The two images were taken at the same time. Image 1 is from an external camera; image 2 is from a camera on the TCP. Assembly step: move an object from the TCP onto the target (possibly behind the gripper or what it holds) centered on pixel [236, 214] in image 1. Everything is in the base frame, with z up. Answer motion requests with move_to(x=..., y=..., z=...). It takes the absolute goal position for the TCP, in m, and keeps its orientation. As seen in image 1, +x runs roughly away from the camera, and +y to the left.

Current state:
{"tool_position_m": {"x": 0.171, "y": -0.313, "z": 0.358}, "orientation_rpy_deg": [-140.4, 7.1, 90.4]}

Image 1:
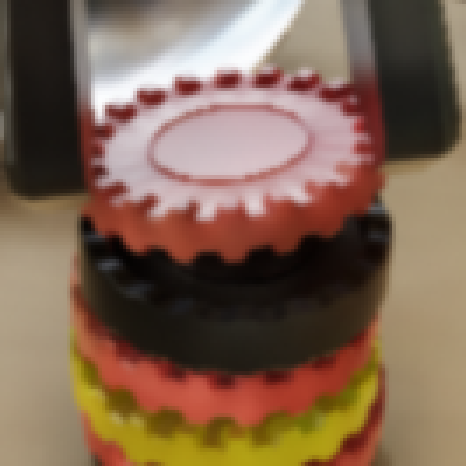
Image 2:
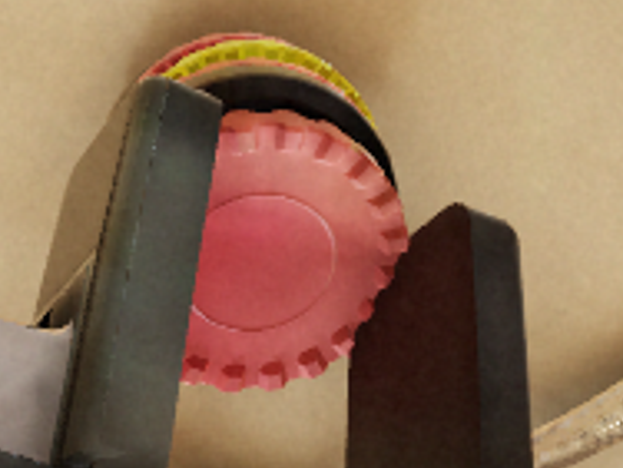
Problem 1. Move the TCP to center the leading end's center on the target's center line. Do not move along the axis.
move_to(x=0.168, y=-0.313, z=0.358)

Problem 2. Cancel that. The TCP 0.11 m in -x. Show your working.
Now at {"x": 0.171, "y": -0.313, "z": 0.358}
Move by {"x": -0.110, "y": 0.000, "z": 0.000}
x: 0.171 - 0.110 = 0.061
y: -0.313 + 0.000 = -0.313
z: 0.358 + 0.000 = 0.358
Answer: move_to(x=0.061, y=-0.313, z=0.358)
